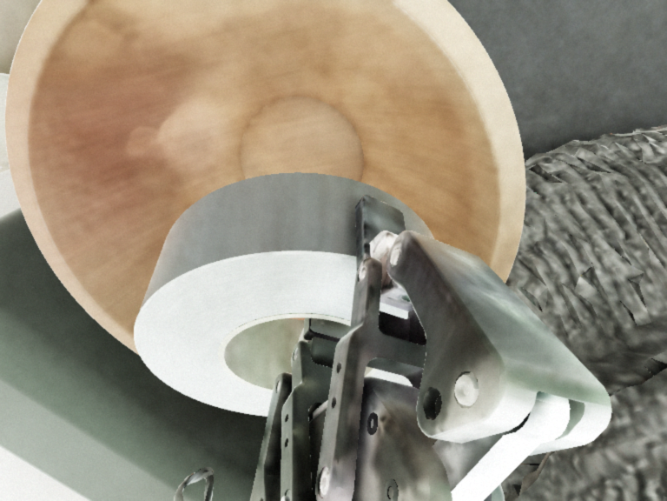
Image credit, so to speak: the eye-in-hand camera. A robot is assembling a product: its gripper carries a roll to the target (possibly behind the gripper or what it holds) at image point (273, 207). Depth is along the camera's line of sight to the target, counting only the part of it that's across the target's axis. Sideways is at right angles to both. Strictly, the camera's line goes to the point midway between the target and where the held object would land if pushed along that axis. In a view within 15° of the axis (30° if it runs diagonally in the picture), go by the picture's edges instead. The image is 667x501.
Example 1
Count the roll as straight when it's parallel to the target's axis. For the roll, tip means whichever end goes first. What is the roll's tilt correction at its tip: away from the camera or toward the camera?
The tip needs 11.8° away from the camera.
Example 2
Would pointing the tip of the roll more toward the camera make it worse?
Yes
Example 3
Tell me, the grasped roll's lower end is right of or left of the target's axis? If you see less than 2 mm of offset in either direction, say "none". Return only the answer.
right
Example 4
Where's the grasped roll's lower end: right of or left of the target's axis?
right
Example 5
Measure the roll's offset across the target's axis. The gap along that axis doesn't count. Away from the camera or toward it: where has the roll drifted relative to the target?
Away from it
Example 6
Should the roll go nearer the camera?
Yes
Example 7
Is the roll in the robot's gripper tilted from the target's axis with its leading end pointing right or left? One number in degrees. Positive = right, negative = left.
-14.9
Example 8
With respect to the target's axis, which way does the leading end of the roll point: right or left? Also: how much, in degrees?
14.9 deg left
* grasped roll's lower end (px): [303, 283]
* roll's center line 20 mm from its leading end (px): [303, 312]
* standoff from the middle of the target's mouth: 65.1 mm
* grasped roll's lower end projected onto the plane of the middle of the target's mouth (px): [320, 232]
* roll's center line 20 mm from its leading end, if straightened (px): [297, 304]
